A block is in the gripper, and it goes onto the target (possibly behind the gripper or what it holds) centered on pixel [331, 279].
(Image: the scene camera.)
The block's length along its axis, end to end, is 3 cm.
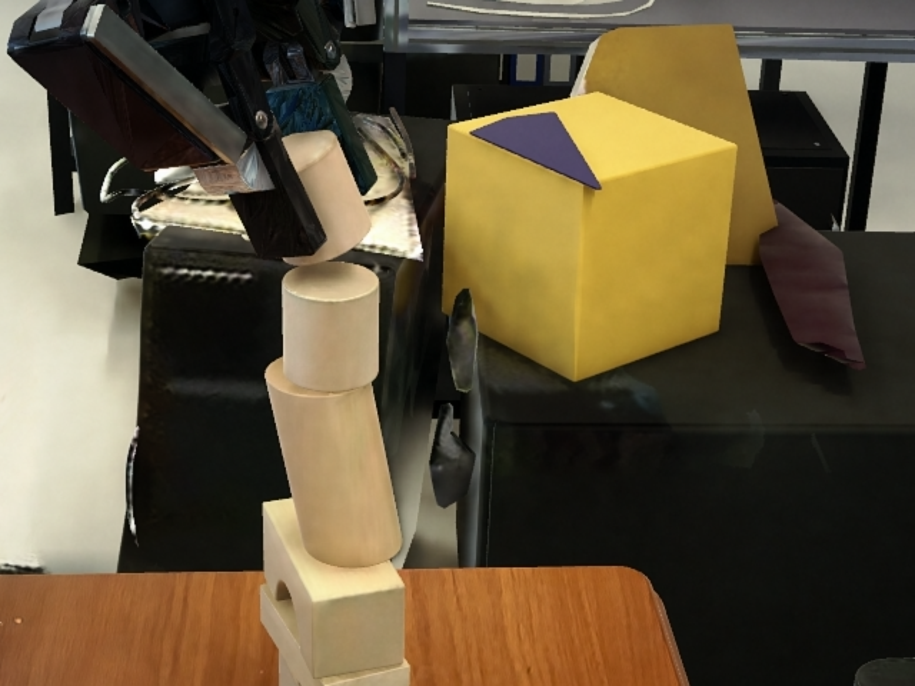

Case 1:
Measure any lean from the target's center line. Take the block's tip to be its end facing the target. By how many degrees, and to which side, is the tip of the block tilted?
21° to the right
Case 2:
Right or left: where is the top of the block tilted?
left
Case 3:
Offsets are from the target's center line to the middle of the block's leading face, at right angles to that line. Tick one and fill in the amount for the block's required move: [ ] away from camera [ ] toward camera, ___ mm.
Toward camera, 11.1 mm
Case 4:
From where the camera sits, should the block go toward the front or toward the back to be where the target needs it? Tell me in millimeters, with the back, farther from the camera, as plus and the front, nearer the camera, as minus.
-11.1 mm
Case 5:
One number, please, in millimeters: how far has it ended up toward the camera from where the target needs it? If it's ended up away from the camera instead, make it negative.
-11.1 mm
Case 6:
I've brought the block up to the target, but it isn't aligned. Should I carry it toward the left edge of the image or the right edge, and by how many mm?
The right edge, 1.3 mm
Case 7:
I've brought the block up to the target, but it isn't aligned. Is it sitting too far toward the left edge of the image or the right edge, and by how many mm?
The left edge, 1.3 mm
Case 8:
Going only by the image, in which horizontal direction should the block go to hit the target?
Rightward
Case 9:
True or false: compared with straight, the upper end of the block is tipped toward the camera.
True
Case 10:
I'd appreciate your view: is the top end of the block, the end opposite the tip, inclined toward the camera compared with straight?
Yes
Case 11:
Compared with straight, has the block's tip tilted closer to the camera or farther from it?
Farther from the camera.
